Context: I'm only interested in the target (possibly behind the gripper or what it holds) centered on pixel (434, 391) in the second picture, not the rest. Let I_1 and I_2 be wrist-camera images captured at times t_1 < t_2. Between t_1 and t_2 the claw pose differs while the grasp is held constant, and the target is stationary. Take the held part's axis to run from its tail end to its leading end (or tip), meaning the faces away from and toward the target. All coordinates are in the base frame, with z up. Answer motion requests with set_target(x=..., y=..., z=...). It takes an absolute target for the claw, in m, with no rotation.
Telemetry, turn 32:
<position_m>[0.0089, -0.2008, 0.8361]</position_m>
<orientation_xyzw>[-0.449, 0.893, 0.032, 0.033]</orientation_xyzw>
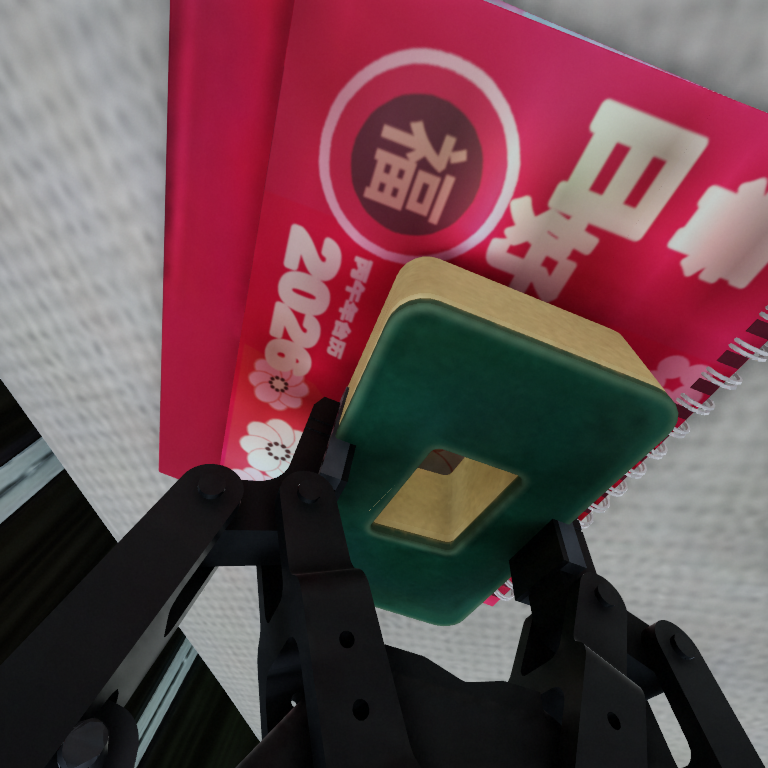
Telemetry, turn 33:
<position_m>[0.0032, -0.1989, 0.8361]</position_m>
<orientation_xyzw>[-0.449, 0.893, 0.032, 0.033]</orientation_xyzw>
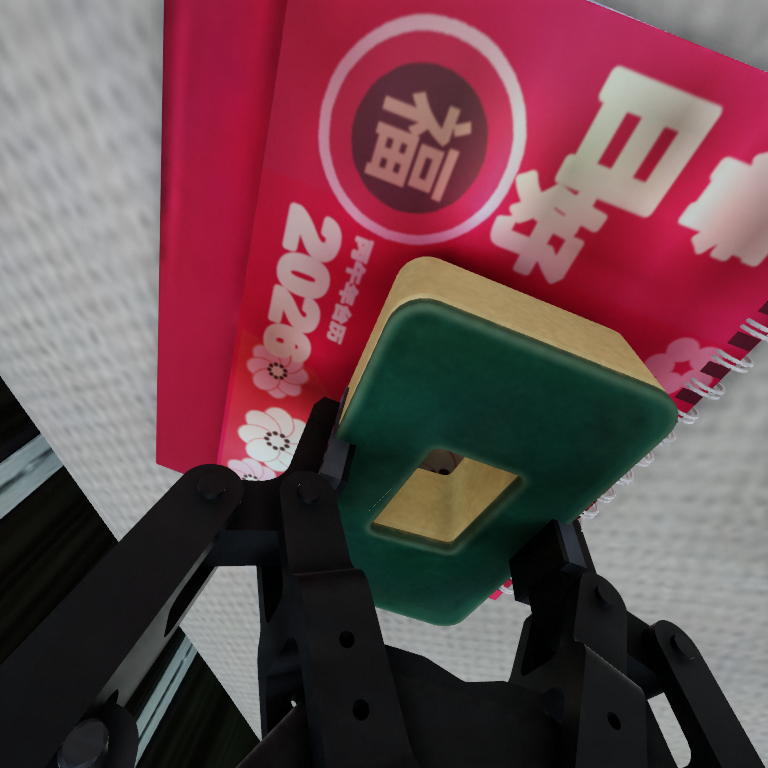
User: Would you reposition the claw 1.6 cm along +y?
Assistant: set_target(x=0.0032, y=-0.1829, z=0.8361)
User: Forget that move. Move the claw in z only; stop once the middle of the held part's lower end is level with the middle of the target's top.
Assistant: set_target(x=0.0032, y=-0.1989, z=0.8248)
